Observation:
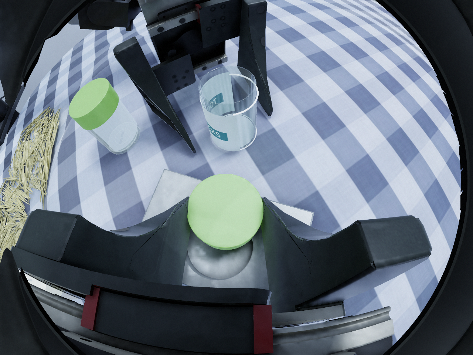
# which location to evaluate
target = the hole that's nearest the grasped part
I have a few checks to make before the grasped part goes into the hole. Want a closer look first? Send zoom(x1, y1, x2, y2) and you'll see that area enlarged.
zoom(130, 70, 360, 300)
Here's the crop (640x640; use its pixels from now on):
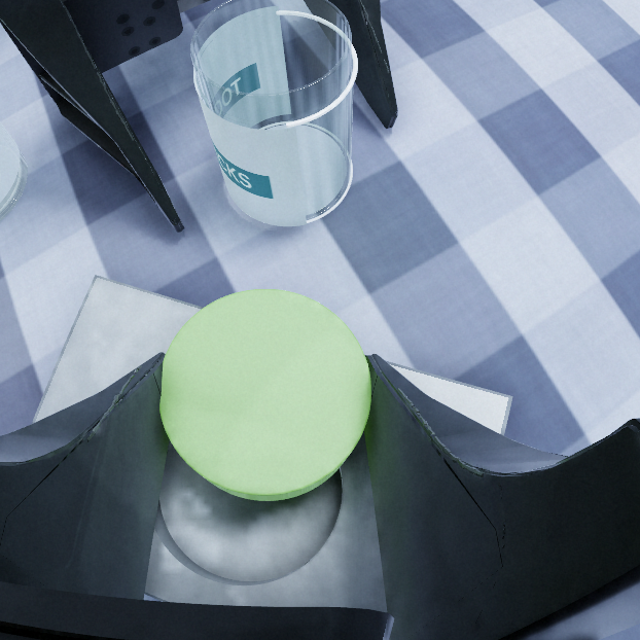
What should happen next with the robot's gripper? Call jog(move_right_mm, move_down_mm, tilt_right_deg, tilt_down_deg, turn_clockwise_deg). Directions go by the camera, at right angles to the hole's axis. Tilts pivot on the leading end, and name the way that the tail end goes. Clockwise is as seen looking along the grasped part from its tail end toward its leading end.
jog(-7.2, 20.7, -5, 1, 0)
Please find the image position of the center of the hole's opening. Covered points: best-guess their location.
x=241, y=486
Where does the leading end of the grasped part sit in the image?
x=266, y=407
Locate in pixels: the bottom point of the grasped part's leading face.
x=265, y=501
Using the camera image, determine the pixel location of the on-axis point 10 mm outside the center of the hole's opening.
x=235, y=483
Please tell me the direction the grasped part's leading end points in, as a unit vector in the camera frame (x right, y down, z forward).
[-0.02, 0.39, 0.92]
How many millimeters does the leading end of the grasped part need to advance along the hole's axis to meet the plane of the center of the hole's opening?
Can't tell exactly when looking along the axis: roughly 0 to 13 mm. A look from the side would settle it.
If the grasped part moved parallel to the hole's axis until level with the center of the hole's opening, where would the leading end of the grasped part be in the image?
x=269, y=411
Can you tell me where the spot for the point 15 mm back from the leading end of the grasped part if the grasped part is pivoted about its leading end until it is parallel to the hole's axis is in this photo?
x=259, y=394
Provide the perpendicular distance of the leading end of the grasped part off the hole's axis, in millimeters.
21.9
